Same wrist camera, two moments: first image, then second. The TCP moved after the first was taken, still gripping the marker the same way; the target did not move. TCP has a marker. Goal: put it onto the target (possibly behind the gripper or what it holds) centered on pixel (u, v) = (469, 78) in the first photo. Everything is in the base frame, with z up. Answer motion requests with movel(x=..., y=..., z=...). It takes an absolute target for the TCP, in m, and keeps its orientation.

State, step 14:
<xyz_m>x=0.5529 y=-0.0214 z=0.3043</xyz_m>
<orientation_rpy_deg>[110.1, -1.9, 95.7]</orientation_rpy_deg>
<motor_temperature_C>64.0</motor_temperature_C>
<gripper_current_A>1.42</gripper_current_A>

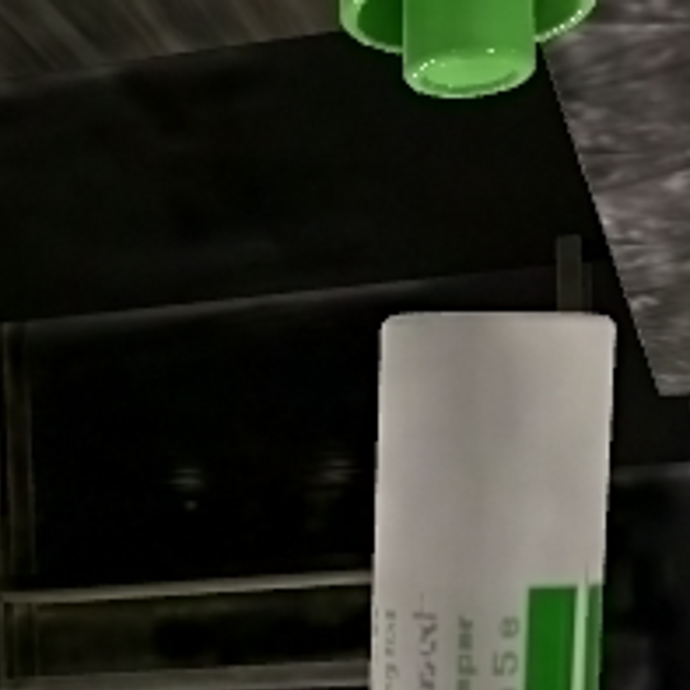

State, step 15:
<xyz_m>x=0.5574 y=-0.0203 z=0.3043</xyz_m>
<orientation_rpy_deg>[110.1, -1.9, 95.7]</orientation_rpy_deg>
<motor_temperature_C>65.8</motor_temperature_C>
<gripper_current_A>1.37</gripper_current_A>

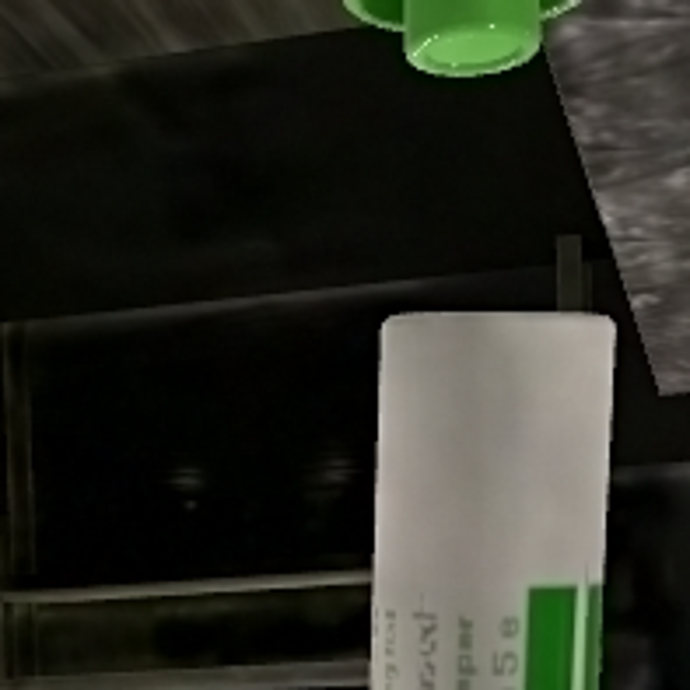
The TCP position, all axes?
x=0.5574 y=-0.0203 z=0.3043

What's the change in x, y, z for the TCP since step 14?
x=0.0045 y=0.0011 z=0.0000
